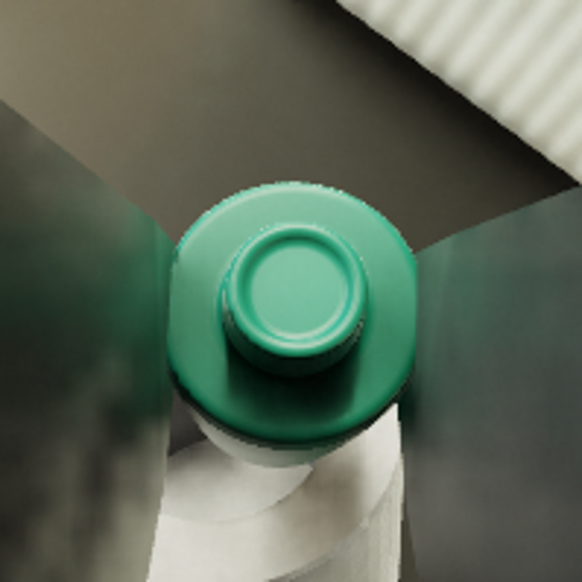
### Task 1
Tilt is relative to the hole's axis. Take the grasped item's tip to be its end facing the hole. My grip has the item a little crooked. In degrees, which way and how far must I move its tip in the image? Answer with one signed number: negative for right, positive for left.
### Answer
-1.6°
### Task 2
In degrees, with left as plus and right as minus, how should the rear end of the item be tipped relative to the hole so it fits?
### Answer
+1.6°
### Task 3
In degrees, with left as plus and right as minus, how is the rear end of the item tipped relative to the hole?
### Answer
-1.6°
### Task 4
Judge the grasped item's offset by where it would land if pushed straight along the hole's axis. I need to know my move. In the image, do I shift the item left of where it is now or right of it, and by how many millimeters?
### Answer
Left of it, 6.5 mm
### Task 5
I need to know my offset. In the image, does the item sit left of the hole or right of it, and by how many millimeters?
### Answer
Right of it, 6.5 mm
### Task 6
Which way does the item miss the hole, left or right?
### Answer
right
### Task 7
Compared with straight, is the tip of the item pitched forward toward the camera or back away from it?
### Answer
The tip is pitched back away from the camera.
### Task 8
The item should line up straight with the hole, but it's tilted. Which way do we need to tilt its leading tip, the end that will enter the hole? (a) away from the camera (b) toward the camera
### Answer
b
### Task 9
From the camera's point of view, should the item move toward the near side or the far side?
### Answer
Toward the far side.
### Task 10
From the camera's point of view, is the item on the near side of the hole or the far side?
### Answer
The near side.
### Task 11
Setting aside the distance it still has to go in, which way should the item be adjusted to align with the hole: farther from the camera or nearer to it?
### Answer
Farther
